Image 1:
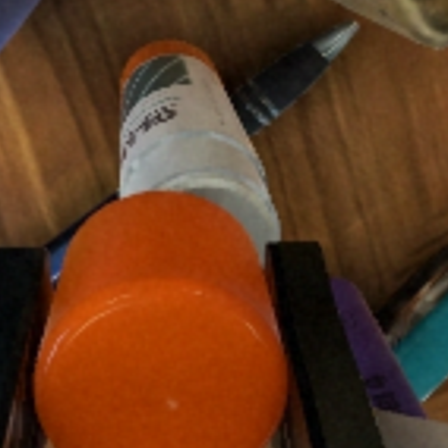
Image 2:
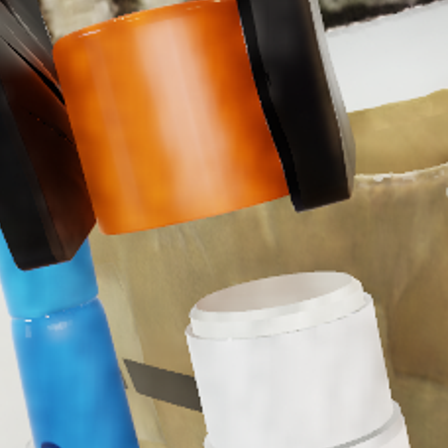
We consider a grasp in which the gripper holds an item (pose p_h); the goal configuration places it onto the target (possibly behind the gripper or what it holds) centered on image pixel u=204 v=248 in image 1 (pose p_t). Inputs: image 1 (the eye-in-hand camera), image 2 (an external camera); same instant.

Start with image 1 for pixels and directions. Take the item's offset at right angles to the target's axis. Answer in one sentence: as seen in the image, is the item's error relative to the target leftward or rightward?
Its error is leftward.
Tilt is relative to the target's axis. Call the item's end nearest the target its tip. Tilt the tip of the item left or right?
Left
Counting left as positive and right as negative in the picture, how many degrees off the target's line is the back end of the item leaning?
2°
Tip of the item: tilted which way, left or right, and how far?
2° to the right
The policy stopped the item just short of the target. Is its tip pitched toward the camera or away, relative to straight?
Its tip is pitched away from the camera.
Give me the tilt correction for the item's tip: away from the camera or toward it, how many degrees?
Toward the camera, 2°
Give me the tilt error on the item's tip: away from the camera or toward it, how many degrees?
Away from the camera, 2°
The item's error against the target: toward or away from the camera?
Toward
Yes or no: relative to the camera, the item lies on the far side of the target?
No
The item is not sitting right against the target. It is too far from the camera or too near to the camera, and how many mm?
Too near to the camera, by 2.6 mm.
